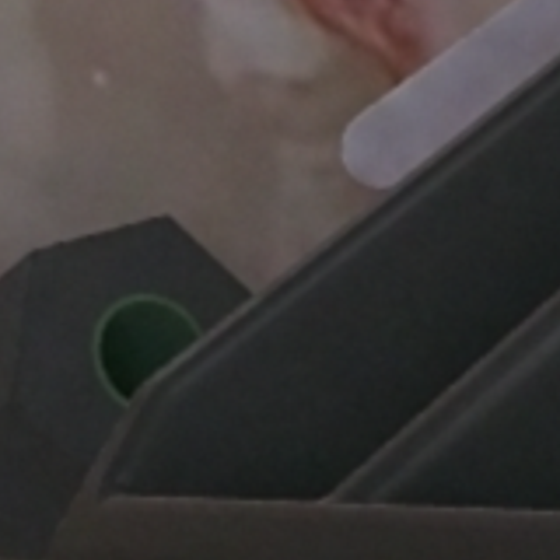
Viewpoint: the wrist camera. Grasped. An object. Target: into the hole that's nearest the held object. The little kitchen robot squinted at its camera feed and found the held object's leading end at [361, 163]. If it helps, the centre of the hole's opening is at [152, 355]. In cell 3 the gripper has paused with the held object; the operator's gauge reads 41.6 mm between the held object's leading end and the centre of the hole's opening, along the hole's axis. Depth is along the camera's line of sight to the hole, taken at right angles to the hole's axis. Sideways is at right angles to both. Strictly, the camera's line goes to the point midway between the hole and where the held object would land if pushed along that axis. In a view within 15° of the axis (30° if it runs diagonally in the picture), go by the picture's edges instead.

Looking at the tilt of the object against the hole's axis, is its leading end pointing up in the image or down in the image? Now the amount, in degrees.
0 deg
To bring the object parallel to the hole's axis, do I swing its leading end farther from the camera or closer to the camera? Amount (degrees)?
1 deg farther
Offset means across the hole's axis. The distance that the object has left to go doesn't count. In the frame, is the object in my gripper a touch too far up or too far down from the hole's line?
up
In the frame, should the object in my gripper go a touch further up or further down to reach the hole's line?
down
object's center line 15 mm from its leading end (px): [464, 87]
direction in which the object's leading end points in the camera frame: [-0.59, 0.44, 0.68]
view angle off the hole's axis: 32 deg
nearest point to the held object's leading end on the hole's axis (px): [385, 190]
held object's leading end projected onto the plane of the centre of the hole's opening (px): [131, 331]
